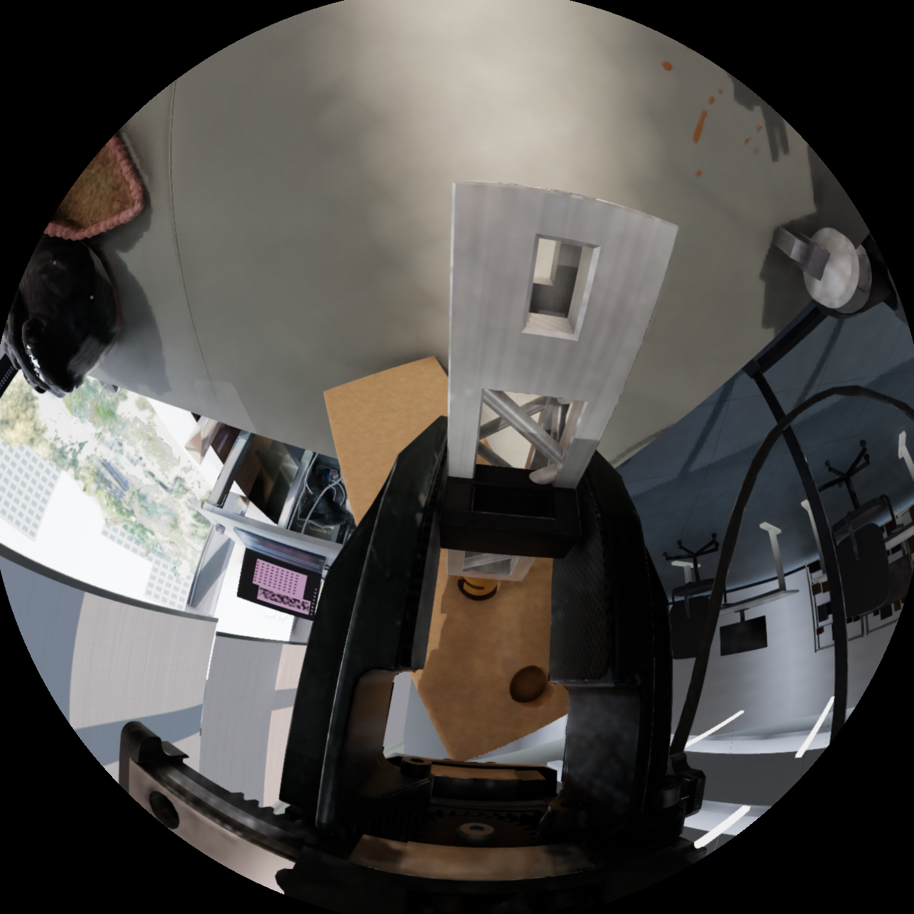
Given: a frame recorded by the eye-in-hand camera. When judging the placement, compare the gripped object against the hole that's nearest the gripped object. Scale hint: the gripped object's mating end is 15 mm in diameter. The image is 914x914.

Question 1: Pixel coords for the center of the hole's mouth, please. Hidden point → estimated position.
(479, 579)
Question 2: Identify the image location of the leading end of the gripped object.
(478, 577)
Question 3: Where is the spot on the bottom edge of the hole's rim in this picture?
(479, 600)
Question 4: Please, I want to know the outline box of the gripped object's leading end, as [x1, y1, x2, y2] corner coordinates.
[458, 559, 497, 596]
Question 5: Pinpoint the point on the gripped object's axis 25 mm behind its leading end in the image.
(485, 551)
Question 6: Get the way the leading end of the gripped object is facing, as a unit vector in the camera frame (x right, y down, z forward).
[-0.03, 0.65, 0.76]
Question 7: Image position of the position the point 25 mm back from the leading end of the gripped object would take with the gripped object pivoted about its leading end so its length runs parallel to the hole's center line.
(483, 561)
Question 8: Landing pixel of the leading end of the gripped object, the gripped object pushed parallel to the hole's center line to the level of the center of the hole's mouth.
(476, 583)
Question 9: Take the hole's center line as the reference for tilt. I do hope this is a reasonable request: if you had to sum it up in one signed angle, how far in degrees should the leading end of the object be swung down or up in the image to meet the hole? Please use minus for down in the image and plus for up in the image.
+7°
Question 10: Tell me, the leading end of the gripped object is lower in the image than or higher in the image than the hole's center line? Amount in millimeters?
Lower, 1.8 mm
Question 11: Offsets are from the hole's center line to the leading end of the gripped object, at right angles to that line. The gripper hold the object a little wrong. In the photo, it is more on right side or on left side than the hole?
Left side
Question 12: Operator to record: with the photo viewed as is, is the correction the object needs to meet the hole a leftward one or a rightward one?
Rightward
